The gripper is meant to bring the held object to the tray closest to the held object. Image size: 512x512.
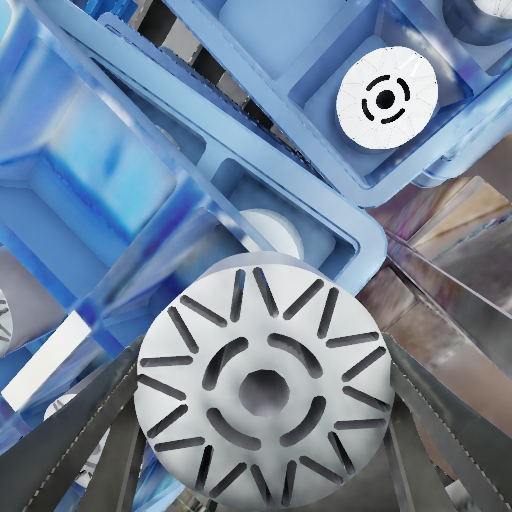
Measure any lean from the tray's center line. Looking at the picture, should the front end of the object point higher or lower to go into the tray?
higher

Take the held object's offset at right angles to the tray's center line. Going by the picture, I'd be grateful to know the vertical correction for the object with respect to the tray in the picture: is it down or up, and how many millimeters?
Down, 17.4 mm

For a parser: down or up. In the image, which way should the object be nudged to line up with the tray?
down

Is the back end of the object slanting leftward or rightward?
It slants rightward.

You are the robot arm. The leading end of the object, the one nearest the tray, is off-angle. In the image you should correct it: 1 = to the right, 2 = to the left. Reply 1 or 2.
1

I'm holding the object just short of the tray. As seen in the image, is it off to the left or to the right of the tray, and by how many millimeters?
To the right, 34.2 mm

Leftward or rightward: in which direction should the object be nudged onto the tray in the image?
Leftward
